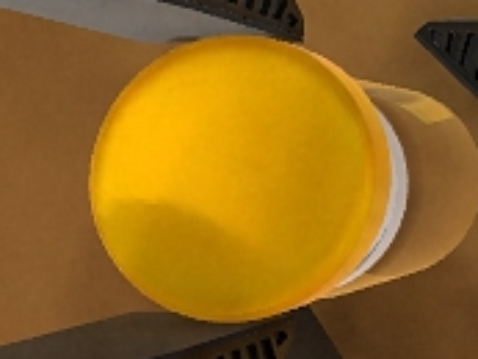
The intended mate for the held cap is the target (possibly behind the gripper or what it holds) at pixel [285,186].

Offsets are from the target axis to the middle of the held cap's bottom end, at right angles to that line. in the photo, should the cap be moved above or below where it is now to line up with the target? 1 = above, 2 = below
2
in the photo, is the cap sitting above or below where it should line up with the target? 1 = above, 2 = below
1
